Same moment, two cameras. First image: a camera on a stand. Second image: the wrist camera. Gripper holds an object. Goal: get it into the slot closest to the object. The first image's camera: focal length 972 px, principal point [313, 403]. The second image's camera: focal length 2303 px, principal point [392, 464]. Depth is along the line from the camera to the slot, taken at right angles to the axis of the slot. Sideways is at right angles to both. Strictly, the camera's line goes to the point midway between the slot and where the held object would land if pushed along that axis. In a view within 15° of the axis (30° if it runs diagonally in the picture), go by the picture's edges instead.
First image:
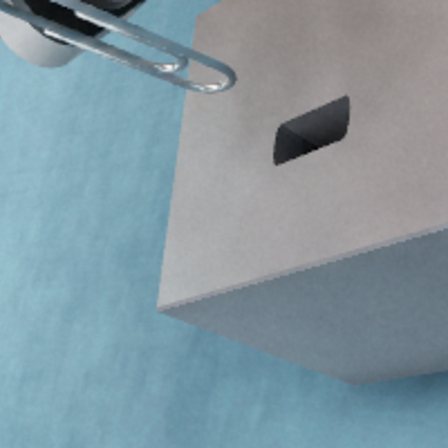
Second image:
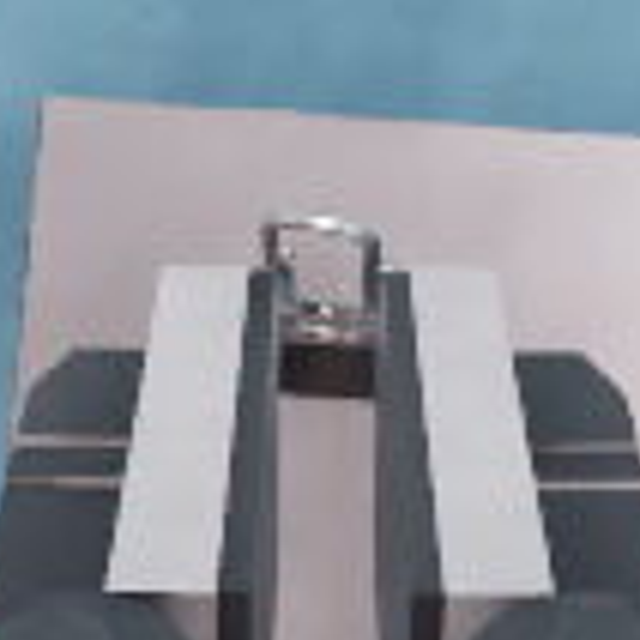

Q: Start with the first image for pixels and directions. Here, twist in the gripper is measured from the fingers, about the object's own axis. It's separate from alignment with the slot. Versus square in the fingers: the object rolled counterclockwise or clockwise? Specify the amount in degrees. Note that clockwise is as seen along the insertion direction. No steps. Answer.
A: Clockwise, 10°

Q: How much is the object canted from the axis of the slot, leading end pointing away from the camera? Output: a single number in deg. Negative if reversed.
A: 0

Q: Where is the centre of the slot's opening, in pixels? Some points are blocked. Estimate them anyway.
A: [310, 131]

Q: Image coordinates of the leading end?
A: [229, 87]

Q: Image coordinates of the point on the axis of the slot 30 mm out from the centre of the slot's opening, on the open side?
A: [104, 3]

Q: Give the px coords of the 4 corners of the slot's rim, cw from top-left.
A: [276, 125], [351, 92], [347, 137], [271, 168]

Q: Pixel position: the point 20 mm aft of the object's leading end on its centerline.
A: [68, 19]

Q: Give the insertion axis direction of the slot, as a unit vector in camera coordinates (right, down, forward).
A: [0.69, 0.24, 0.68]

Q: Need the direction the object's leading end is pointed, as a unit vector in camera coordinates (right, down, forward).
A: [0.75, 0.13, 0.64]

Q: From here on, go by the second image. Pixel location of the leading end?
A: [326, 333]

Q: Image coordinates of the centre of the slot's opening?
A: [336, 358]

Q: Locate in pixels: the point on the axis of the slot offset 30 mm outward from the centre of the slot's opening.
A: [290, 301]

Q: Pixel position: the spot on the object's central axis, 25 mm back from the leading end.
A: [326, 236]

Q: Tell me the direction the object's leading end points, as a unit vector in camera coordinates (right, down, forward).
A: [-0.03, 0.16, 0.99]

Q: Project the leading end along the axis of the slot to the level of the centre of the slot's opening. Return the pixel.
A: [343, 355]

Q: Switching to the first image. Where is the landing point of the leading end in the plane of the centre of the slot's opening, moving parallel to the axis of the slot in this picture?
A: [307, 134]

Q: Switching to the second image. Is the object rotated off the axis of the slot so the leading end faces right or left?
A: Left

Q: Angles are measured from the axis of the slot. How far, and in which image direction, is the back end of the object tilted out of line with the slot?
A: 5° to the right
